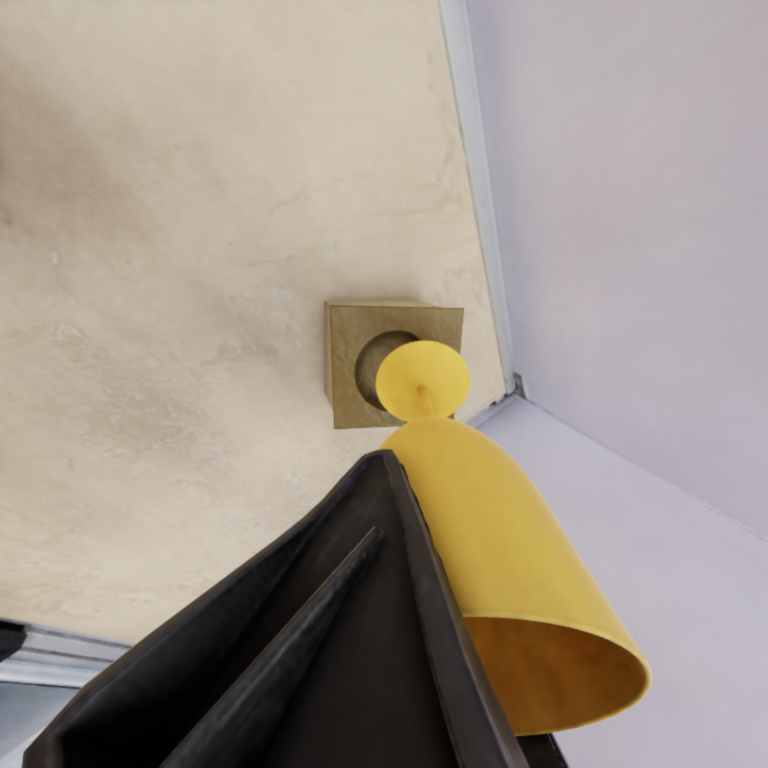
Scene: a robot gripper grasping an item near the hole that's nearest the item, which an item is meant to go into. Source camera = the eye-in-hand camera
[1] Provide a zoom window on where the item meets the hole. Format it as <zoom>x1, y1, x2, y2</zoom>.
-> <zoom>240, 230, 690, 680</zoom>
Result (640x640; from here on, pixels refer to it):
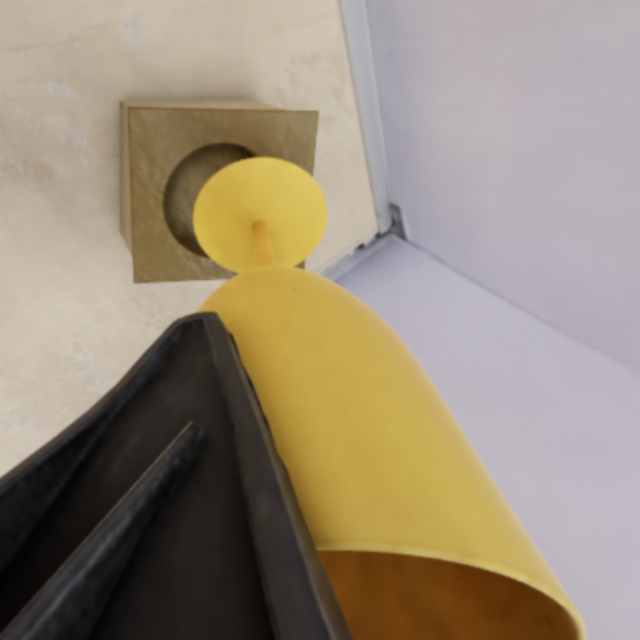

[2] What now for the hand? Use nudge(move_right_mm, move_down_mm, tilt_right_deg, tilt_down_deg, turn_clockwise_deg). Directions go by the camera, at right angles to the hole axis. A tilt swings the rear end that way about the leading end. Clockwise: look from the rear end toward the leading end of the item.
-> nudge(-13.7, -1.8, 12, -14, 0)
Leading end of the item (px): (258, 219)
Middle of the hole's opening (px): (222, 203)
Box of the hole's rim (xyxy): [162, 142, 279, 259]
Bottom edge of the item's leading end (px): (255, 273)
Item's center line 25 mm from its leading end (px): (262, 242)
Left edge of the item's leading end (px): (193, 215)
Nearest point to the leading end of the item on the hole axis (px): (235, 217)
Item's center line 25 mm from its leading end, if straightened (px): (272, 232)
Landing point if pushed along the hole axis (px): (242, 205)
